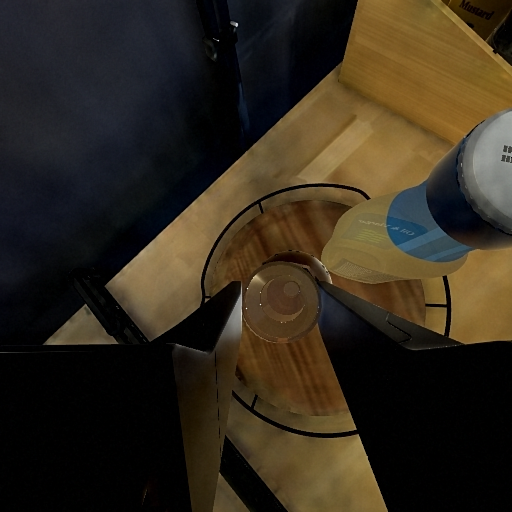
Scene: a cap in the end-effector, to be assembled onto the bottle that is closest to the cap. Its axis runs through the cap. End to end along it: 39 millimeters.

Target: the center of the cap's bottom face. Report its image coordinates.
(277, 305)
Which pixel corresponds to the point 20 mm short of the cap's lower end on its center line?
(283, 298)
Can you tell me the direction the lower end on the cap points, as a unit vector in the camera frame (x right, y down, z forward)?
[-0.03, 0.30, 0.95]
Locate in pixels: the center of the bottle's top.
(294, 286)
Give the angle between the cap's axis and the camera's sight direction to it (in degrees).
9
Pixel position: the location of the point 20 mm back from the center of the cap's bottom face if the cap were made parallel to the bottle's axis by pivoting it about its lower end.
(275, 306)
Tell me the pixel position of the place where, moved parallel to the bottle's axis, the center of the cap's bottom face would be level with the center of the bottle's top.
(278, 304)
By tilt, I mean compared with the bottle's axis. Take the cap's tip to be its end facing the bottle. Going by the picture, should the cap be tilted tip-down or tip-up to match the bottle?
tip-up
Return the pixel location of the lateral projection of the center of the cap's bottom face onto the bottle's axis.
(296, 284)
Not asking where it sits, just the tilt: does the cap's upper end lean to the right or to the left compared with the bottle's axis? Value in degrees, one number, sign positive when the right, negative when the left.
8
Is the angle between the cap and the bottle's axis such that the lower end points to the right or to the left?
Left
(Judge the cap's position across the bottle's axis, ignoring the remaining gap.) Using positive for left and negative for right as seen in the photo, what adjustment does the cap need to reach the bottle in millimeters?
-8.4 mm
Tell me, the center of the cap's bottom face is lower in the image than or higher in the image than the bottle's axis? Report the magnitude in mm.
8.6 mm lower
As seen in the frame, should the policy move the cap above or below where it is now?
Above
